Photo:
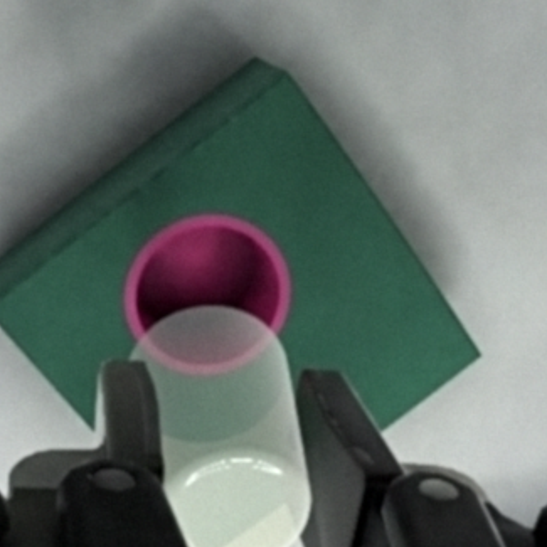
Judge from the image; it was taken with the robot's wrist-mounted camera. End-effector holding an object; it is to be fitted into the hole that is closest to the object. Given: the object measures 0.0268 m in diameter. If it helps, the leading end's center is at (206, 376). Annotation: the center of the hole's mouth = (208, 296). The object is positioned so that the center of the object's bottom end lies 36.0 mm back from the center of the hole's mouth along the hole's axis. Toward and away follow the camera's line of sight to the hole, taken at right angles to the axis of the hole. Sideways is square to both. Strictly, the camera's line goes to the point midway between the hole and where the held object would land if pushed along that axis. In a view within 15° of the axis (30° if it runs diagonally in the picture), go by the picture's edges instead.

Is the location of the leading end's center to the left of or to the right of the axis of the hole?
left
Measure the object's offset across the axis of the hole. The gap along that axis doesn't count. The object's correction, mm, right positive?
6.7 mm
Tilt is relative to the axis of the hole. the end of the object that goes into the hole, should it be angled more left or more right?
left
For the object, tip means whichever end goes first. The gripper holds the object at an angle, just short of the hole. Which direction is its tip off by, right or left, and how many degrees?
Right, 7 degrees
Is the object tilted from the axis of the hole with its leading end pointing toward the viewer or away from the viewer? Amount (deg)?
8 degrees toward
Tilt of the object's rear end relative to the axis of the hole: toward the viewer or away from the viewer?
away
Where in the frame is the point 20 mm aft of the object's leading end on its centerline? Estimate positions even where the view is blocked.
(220, 449)
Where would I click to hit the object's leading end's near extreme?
(172, 313)
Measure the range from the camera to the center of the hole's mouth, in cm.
21.5 cm
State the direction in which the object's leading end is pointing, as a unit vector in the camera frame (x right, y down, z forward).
[0.00, -0.51, 0.86]
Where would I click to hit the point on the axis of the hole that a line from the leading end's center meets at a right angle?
(245, 365)
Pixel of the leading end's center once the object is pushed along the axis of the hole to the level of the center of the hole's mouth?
(175, 306)
